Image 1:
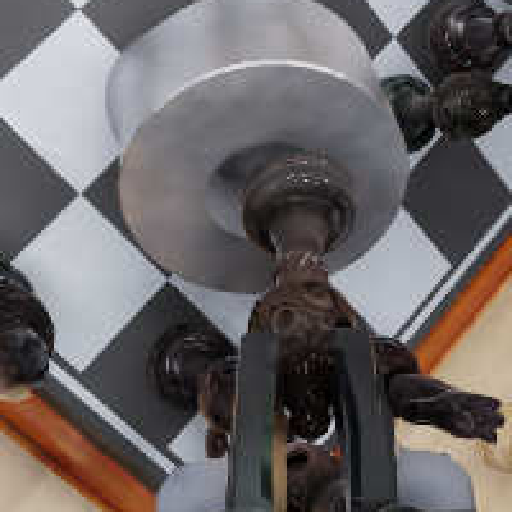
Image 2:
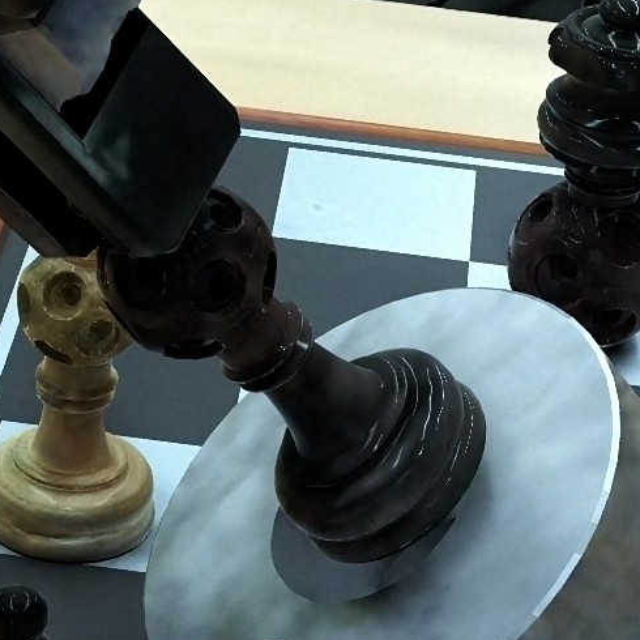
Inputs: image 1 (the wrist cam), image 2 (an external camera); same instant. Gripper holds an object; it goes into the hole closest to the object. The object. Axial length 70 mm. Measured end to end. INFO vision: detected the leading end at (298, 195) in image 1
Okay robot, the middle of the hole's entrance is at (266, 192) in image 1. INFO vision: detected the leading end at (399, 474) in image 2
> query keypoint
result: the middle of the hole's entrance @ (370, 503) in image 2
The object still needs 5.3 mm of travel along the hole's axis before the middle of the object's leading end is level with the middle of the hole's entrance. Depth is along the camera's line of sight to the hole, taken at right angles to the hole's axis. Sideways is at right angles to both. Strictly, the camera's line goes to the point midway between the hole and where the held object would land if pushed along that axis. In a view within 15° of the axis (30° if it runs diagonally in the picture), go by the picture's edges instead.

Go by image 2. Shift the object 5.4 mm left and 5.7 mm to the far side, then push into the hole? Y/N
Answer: No. Swing the object's rear end 3 deg right and 5 deg to the near side, pivoting on its leading end. Then make that move, and guide it straight in.
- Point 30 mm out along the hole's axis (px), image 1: (280, 274)
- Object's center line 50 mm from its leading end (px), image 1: (307, 352)
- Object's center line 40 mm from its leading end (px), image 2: (210, 289)
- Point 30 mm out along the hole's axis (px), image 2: (250, 370)
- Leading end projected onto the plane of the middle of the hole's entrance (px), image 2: (419, 497)
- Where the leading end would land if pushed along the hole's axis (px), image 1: (295, 183)
